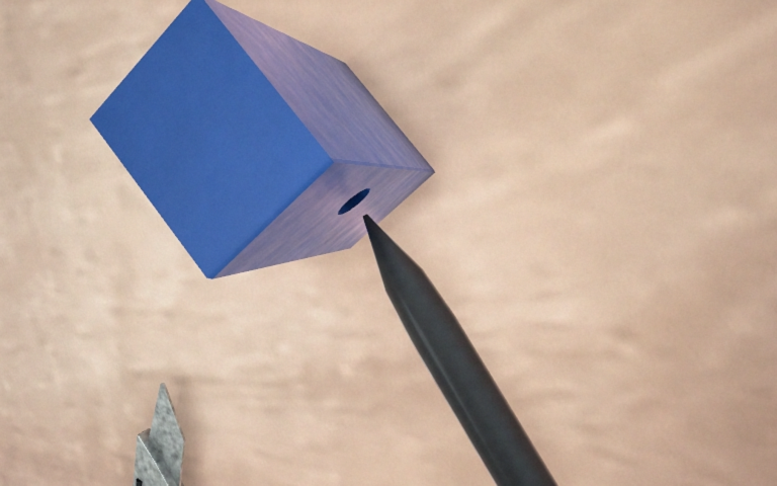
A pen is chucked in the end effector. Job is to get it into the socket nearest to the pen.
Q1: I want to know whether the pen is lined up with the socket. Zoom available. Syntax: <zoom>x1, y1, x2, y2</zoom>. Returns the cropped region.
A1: <zoom>250, 140, 460, 350</zoom>
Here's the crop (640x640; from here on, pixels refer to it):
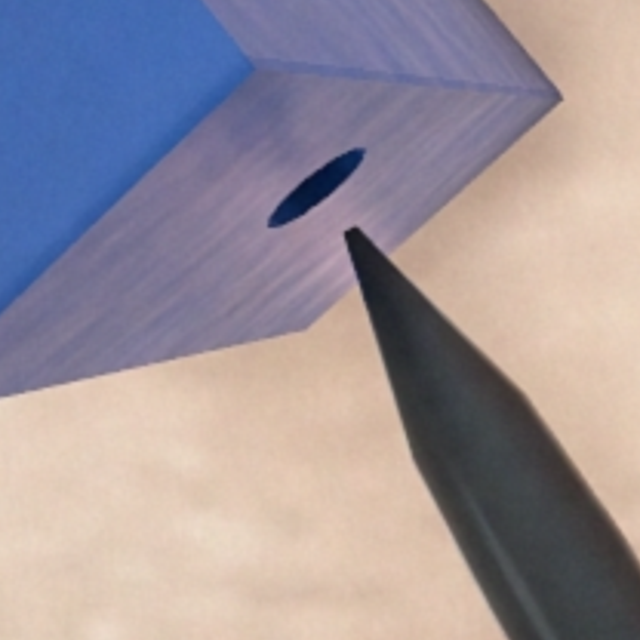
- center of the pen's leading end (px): [349, 230]
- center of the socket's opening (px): [316, 188]
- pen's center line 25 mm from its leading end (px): [565, 588]
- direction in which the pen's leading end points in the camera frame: [-0.51, -0.85, 0.16]
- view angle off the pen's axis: 78°
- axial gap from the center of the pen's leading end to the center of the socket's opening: 2.9 mm
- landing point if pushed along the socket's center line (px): [320, 193]

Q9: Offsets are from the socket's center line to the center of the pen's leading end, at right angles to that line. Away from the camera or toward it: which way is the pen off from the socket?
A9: away

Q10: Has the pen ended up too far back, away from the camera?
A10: Yes
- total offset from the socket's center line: 1.6 mm
